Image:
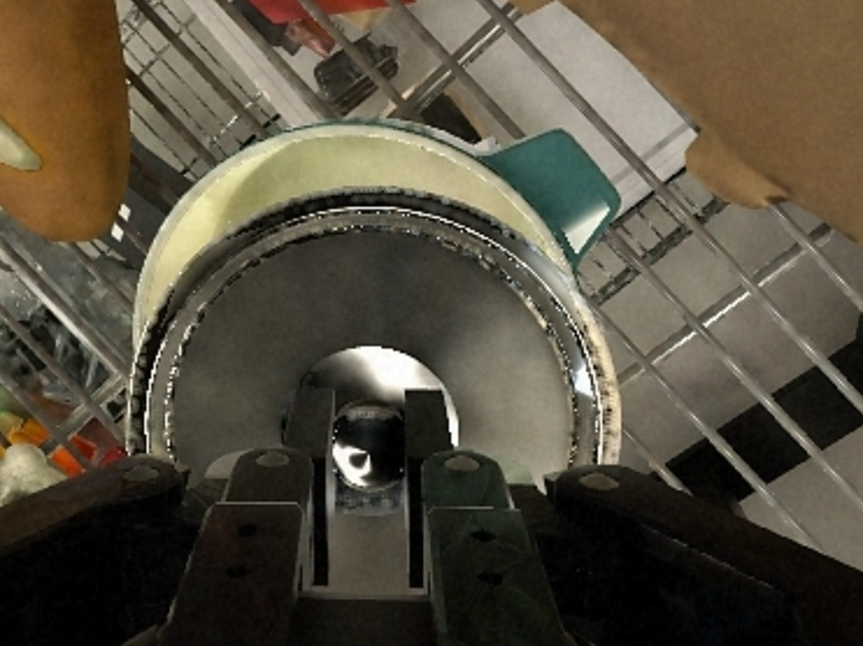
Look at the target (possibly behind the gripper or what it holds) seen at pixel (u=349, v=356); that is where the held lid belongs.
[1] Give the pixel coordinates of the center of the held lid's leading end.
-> (368, 425)
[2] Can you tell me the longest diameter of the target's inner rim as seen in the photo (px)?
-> 447
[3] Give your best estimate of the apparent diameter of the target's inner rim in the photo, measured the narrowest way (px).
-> 412
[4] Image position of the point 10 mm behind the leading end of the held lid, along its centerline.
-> (369, 444)
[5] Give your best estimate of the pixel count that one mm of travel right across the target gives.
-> 3.7
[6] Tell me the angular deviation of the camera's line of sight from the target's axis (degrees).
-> 22
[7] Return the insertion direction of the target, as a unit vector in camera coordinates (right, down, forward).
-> [0.21, -0.22, 0.95]
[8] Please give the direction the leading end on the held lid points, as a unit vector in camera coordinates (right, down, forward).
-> [0.06, -0.16, 0.98]
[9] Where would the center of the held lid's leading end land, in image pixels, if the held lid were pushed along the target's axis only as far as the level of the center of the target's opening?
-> (398, 333)
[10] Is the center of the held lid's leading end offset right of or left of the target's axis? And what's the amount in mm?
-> 9.9 mm right
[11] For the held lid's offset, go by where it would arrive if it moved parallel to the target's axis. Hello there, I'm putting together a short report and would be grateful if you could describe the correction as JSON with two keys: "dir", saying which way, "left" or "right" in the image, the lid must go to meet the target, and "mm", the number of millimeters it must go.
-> {"dir": "left", "mm": 9.9}
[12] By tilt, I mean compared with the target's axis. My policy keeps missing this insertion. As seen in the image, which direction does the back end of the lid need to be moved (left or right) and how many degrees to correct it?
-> Left, 7 degrees
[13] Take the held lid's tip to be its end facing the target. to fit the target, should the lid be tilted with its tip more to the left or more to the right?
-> right
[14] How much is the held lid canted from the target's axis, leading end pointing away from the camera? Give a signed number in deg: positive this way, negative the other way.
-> 6
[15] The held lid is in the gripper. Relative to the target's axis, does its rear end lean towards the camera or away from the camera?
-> Towards
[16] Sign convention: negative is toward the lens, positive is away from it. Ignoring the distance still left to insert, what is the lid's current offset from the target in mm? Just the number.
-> -11.2
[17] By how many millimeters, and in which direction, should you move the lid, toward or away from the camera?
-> 11.2 mm away from the camera
